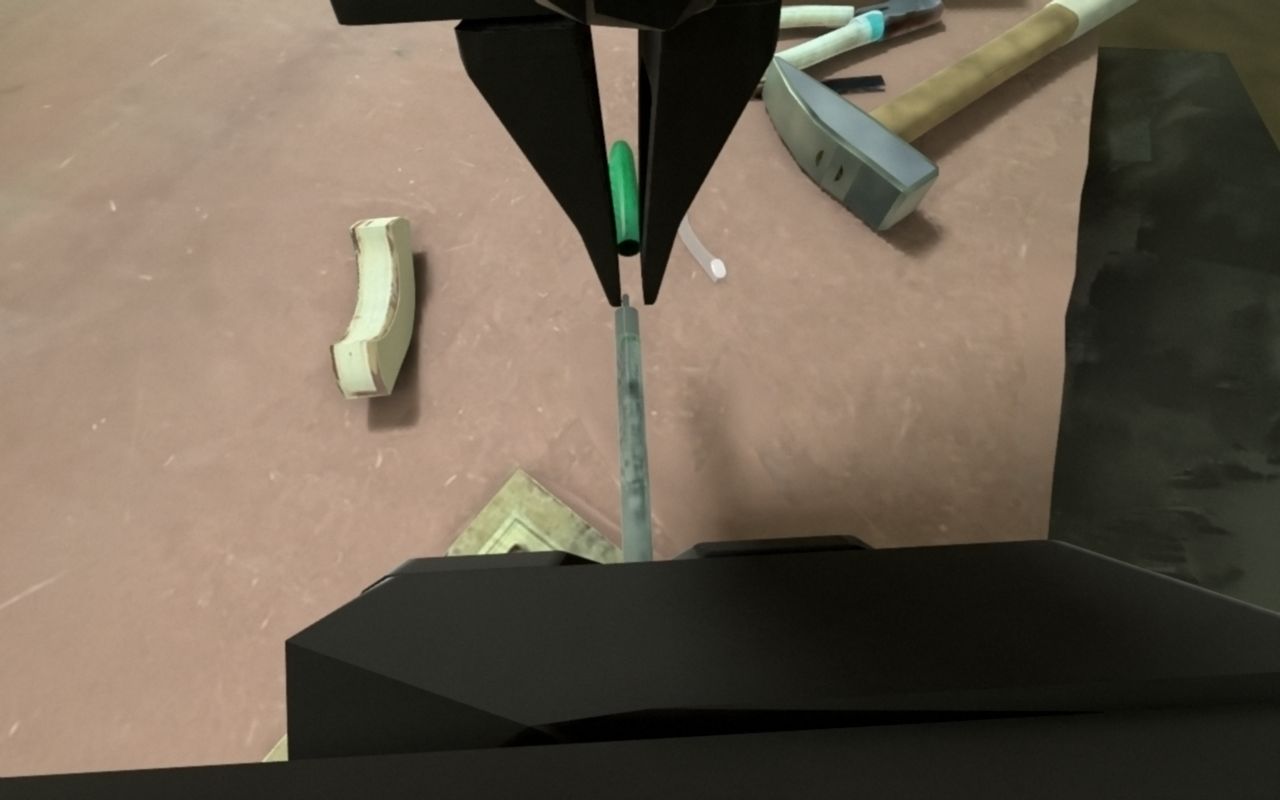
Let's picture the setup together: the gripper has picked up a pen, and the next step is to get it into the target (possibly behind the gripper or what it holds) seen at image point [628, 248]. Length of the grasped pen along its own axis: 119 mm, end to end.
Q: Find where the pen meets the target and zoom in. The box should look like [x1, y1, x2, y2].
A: [510, 170, 720, 380]
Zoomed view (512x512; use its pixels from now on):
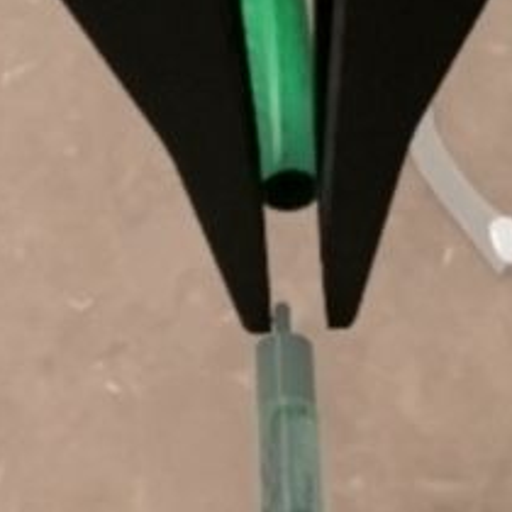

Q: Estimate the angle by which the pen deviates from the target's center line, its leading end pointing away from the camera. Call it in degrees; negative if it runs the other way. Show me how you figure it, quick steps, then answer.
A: If it were straight, the pen would be seen about 55° from end-on
It's seen about 52° from end-on
Its rear end leans 55 - 52 = 3° nearer to the camera, so its leading end points further from the camera
So: 3

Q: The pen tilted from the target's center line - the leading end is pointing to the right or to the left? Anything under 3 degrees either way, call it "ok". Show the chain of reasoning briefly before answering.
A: Leading end at [281, 303]
20 mm back along its center line: [288, 438]
If it were straight, that would be at [291, 442]
The difference has a component of 3.4 px to the left
At about 8.31 px/mm, that's 3.4 / 8.31 = 0.4 mm
Its rear end leans asin(0.4 / 20) = 1° that way, so its leading end points to the right
So: ok
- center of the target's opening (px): [289, 190]
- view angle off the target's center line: 50 degrees
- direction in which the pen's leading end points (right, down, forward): [-0.05, -0.90, 0.43]

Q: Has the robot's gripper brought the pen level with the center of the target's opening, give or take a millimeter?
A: no
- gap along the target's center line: 18.3 mm
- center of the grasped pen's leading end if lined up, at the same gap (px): [298, 305]
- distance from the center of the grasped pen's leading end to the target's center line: 2.2 mm
